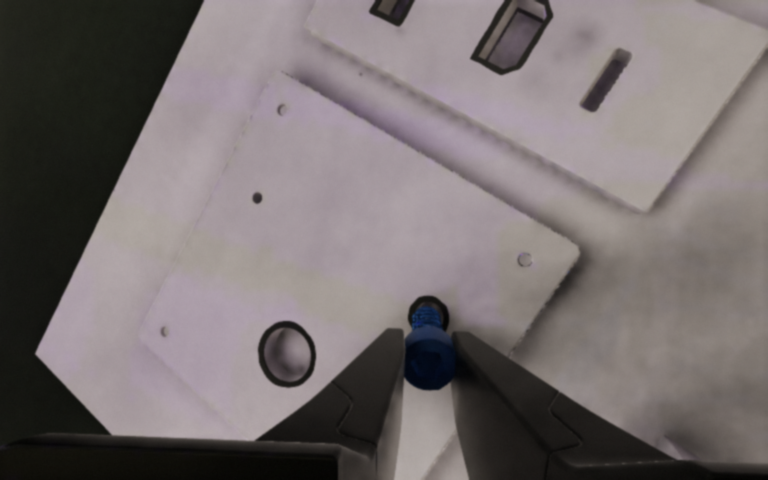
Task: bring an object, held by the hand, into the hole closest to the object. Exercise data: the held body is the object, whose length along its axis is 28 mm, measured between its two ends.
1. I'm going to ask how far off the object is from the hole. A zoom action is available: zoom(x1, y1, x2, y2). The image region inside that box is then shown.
zoom(370, 280, 470, 380)
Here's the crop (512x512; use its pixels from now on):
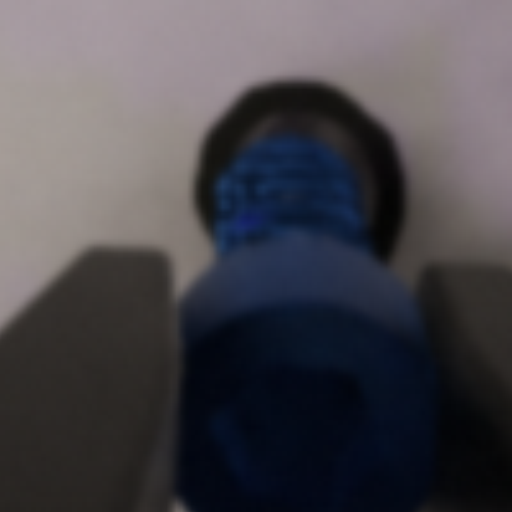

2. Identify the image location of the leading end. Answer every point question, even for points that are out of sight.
(289, 201)

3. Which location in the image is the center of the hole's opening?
(298, 191)

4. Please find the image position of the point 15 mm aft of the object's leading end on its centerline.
(295, 314)

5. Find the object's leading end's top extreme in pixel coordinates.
(289, 130)

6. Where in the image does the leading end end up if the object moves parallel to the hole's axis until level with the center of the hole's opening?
(296, 195)

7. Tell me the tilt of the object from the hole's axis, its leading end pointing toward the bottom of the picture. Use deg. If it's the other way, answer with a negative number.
-12

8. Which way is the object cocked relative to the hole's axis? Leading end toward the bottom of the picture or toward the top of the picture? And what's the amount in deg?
12° up

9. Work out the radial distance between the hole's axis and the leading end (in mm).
0.2
